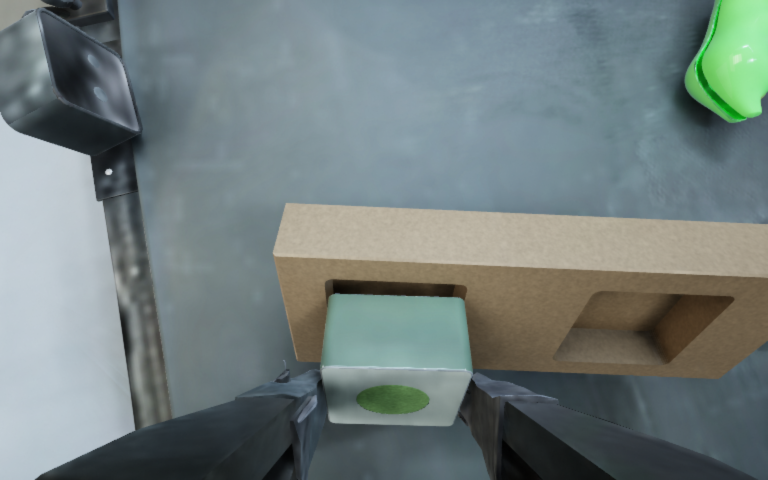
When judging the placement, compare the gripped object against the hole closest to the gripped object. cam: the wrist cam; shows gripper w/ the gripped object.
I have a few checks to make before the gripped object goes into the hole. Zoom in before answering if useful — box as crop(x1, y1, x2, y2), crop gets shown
crop(310, 210, 550, 450)
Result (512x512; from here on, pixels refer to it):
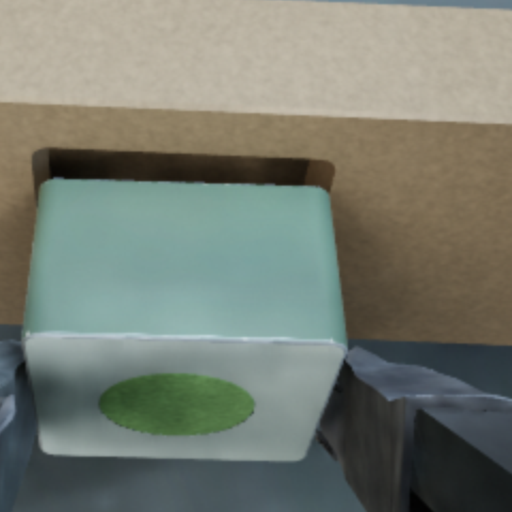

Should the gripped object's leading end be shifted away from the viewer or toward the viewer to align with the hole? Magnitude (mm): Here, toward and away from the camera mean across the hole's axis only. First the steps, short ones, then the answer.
Leading end at (179, 256), hole at (176, 238)
Gap along the axis ≈ 0.6 mm
Pushed straight in, it lands at (179, 252)
Its miss has a component of 14.0 px away from the viewer
Scale that way ≈ 3.88 px/mm
Offset = 14.0 / 3.88 = 3.6 mm
Final answer: 3.6 mm toward

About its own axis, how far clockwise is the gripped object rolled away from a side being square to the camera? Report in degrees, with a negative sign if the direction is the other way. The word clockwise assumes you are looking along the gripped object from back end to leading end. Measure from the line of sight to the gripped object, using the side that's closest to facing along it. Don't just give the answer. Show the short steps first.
Across its leading end, its midline runs from (47, 252) to (310, 260)
Square to the camera, that would run from (47, 255) to (311, 257)
So it's rolled about 2° clockwise
Final answer: 2

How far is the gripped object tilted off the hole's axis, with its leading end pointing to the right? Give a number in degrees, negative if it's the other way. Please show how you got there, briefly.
Leading end at (179, 256)
20 mm back along its center line: (178, 394)
If it were straight, that would be at (177, 393)
The difference has a component of 1.5 px to the right
At about 7.89 px/mm, that's 1.5 / 7.89 = 0.2 mm
Its back end leans asin(0.2 / 20) = 1° that way, so its leading end points to the left
Final answer: -1

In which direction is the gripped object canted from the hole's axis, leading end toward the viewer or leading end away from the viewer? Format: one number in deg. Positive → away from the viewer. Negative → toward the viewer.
-1
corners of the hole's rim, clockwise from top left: (29, 146), (338, 160), (295, 312), (45, 301)
